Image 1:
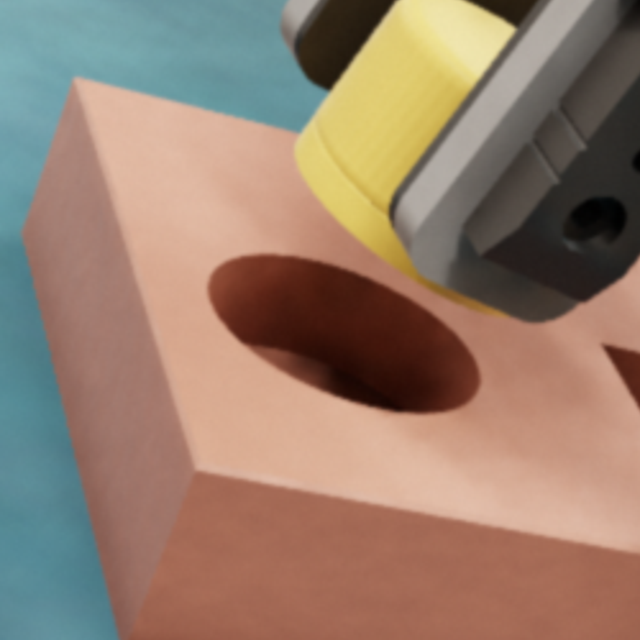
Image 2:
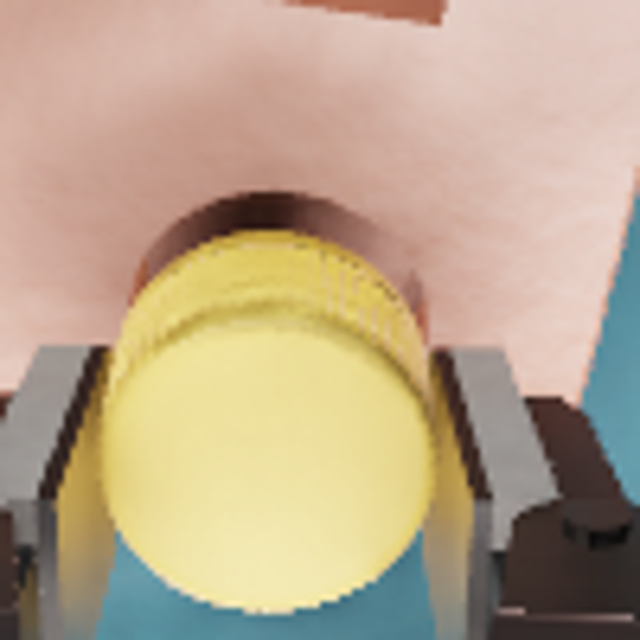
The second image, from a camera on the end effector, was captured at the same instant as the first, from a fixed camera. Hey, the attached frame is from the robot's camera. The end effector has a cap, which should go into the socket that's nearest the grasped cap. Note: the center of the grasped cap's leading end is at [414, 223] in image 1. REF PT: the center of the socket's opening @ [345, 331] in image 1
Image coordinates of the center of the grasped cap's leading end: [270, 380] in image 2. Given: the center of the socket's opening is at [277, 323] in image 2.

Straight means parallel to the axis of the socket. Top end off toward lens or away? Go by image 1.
away
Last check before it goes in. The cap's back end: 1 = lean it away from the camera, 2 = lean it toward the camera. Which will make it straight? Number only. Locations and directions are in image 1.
2
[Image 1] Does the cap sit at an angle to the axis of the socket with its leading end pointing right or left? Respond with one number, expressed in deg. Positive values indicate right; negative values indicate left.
-12
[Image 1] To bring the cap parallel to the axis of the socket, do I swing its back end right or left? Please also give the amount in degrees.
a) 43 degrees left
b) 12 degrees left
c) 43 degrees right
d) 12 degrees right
b
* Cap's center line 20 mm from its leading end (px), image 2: [267, 469]
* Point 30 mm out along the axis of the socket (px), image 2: [251, 500]
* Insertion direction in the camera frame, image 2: [0.11, -0.41, 0.91]
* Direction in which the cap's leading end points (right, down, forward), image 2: [0.04, -0.21, 0.98]
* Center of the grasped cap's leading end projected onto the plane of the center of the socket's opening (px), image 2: [281, 303]
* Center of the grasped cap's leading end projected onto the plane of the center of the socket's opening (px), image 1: [367, 335]
